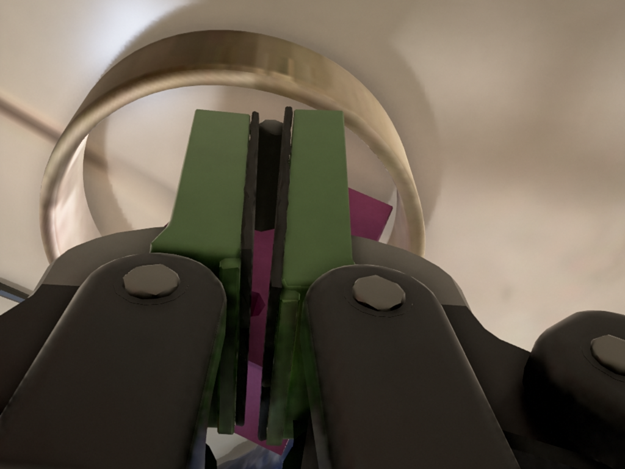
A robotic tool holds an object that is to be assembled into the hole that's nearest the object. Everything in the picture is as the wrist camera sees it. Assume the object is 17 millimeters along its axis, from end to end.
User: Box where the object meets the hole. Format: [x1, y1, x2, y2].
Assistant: [110, 50, 430, 370]
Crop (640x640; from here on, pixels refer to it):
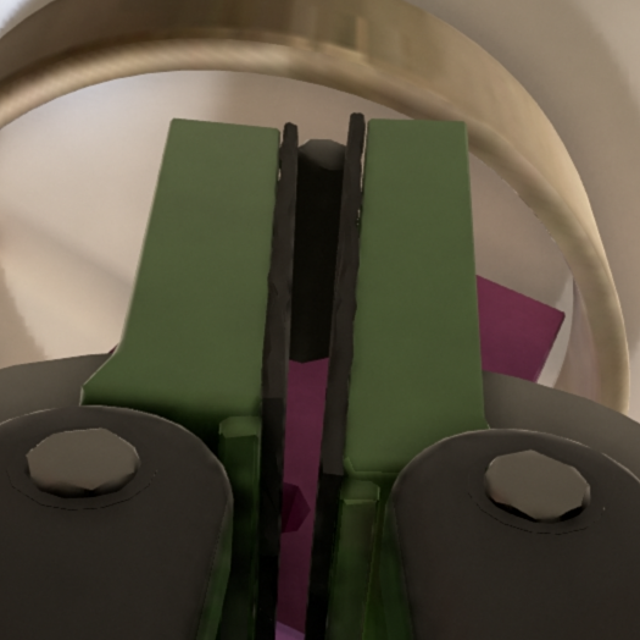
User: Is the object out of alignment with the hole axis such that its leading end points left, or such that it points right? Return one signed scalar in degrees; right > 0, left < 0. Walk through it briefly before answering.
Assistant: Leading end at [301, 343]
10 mm back along its center line: [317, 233]
If it were straight, that would be at [331, 236]
The difference has a component of 14.6 px left
At about 13.67 px/mm, that's 14.6 / 13.67 = 1.1 mm
Its rear end leans asin(1.1 / 10) = 6° that way, so its leading end points right
So: 6
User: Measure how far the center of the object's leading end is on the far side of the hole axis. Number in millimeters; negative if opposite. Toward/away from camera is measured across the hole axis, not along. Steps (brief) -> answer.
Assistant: Leading end at [301, 343], hole at [265, 502]
Gap along the axis ≈ 13.6 mm
Pushed straight in, it lands at [266, 470]
Its miss has a component of 31.4 px away from the camera
Scale that way ≈ 8.12 px/mm
Offset = 31.4 / 8.12 = 3.9 mm
So: 3.9
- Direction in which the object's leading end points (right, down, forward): [-0.17, 0.80, 0.58]
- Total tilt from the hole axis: 6 degrees
